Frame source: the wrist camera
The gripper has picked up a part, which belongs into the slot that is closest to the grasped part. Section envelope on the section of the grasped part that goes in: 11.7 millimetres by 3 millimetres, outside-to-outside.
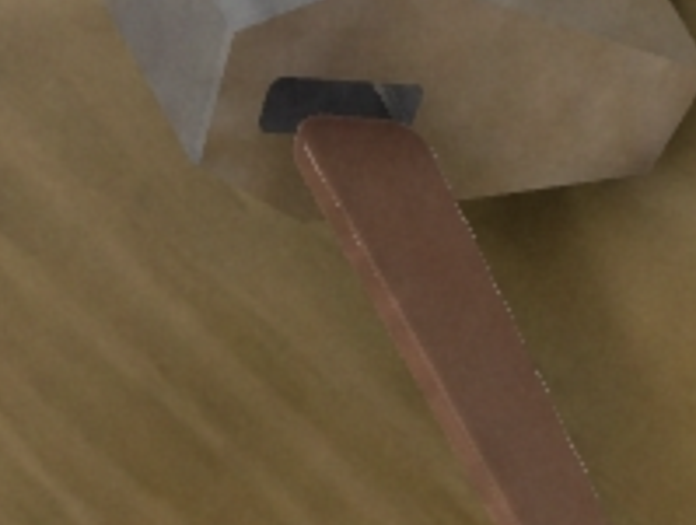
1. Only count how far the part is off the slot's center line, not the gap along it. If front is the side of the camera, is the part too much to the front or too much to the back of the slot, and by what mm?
Too much to the front, 1.5 mm.
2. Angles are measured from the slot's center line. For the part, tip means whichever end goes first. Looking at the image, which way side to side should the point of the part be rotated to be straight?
Left
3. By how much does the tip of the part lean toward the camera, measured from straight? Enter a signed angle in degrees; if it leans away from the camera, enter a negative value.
-2°
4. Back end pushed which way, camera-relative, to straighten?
Away from the camera.
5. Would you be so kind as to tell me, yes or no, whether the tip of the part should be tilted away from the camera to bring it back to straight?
No
